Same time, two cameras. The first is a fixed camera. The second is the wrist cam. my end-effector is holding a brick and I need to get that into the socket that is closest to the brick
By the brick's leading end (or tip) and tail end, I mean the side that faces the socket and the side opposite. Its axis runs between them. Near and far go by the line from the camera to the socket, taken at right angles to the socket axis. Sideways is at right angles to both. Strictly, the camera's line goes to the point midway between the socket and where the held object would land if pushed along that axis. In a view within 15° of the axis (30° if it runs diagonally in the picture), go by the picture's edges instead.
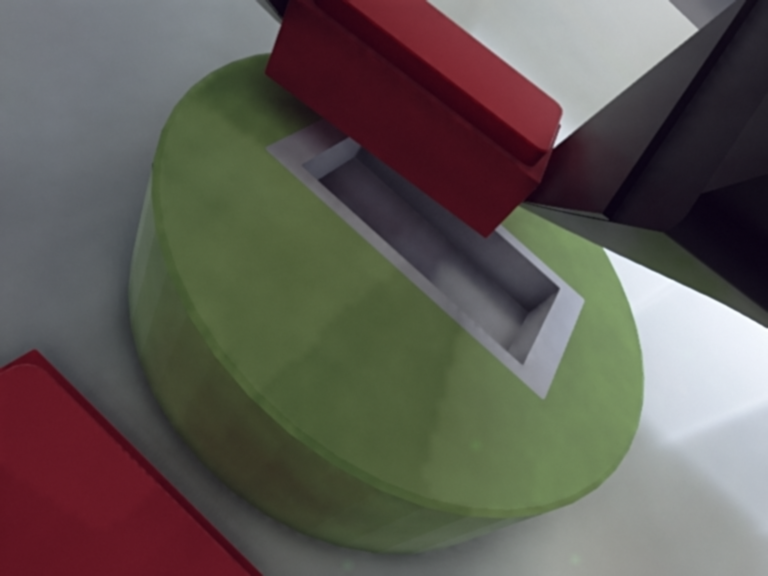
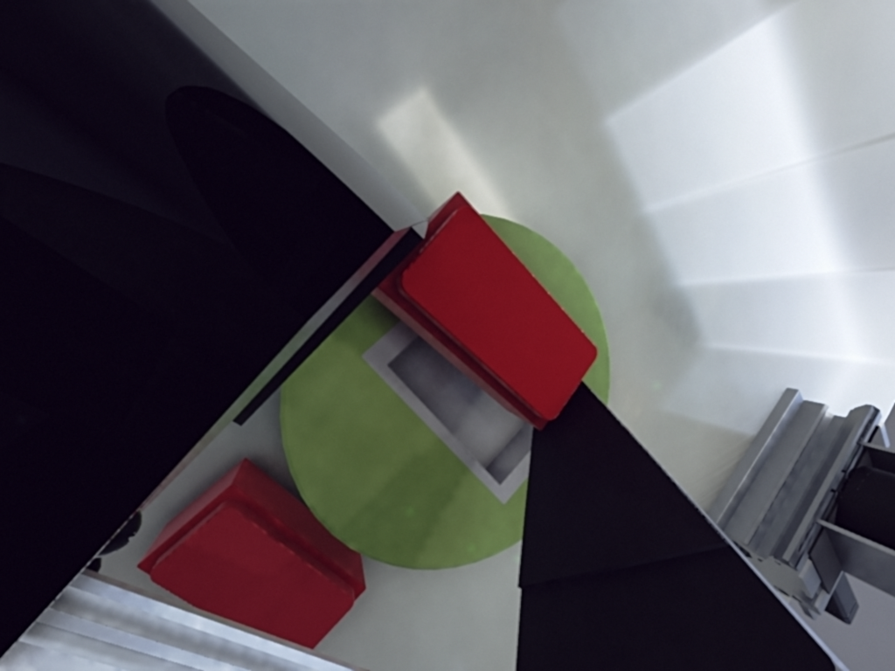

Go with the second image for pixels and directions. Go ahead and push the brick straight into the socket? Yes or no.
No. Turn the brick 8 degrees clockwise, as seen from its tail end. Move the brick 25 mm toward the bottom of the picture and 15 mm to the far side. Then guide it straight in.
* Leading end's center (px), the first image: (401, 130)
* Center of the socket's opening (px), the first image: (441, 232)
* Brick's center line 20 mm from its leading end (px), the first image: (443, 63)
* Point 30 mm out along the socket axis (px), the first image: (523, 138)
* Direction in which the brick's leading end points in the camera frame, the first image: [-0.45, 0.54, 0.71]
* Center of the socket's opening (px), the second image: (480, 397)
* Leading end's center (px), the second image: (473, 318)
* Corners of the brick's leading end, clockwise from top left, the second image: (434, 211), (557, 342), (507, 411), (365, 289)
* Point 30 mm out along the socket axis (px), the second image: (532, 426)
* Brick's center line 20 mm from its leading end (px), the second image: (505, 321)
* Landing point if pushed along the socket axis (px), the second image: (467, 318)
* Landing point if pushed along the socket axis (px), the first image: (392, 143)
